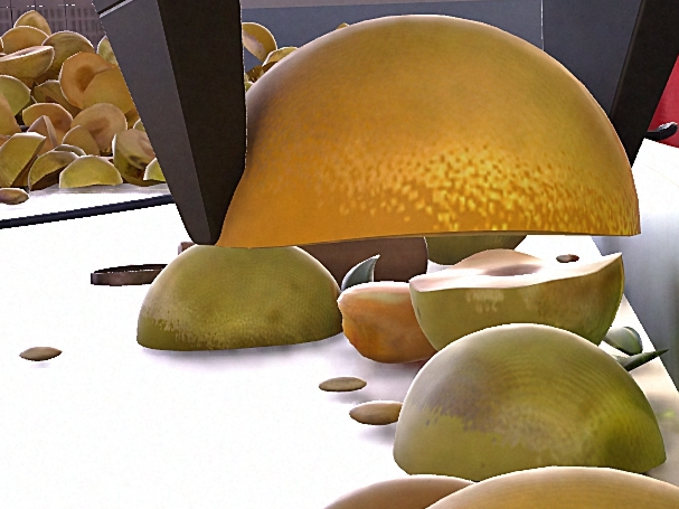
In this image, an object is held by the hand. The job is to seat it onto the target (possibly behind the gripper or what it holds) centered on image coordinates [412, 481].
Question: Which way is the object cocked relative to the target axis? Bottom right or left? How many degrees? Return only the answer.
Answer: 2 deg left
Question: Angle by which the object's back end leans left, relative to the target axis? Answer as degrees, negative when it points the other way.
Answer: -2
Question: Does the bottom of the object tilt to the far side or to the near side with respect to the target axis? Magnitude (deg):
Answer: 4 deg to the near side
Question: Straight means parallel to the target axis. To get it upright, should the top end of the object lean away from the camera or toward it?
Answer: toward
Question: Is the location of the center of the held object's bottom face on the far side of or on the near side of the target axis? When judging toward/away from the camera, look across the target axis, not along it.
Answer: far side
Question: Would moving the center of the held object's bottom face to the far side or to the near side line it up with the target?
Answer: near side
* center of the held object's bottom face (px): (421, 240)
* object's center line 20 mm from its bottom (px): (419, 106)
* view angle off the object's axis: 88 deg
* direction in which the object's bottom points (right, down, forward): [0.01, 1.00, 0.08]
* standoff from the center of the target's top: 3.6 cm
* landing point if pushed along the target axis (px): (432, 474)
